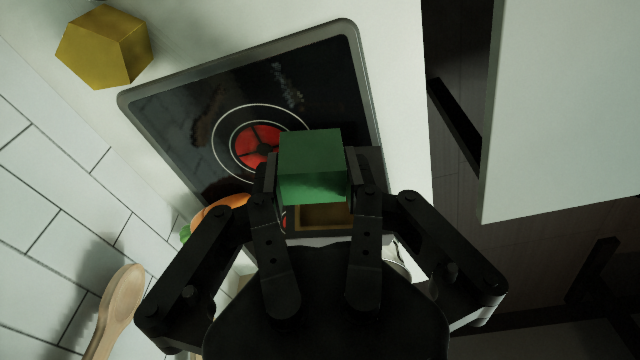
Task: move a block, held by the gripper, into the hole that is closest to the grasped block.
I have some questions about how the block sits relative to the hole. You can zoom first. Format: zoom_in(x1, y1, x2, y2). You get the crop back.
zoom_in(240, 140, 390, 290)
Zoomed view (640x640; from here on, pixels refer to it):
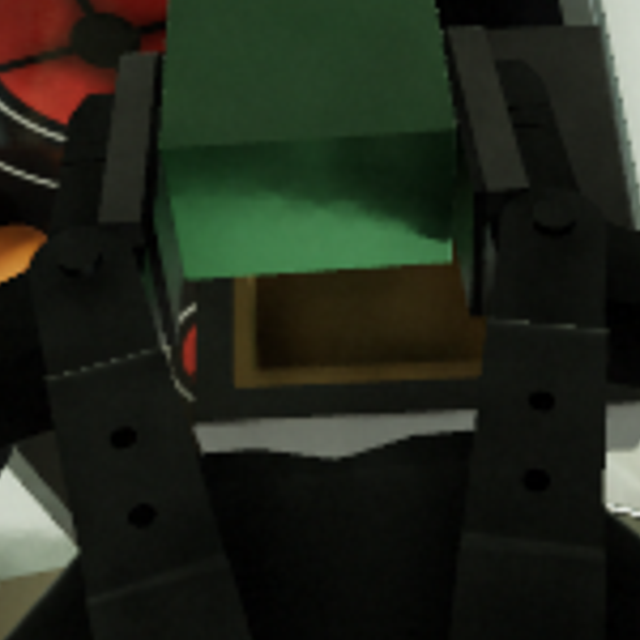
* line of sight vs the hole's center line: 25°
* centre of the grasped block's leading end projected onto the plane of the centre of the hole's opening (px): (317, 251)
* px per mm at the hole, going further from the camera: 5.4
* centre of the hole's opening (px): (368, 250)
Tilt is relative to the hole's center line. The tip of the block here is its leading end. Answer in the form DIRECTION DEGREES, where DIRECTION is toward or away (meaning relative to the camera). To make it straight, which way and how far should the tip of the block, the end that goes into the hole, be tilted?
away 16
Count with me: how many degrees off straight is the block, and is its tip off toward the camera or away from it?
16 degrees, toward the camera.
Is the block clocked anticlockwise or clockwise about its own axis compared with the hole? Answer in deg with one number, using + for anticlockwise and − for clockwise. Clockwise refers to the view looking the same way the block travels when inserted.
1
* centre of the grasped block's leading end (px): (313, 174)
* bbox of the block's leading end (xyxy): [184, 81, 452, 280]
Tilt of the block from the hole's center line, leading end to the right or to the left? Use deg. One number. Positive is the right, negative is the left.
1
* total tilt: 16°
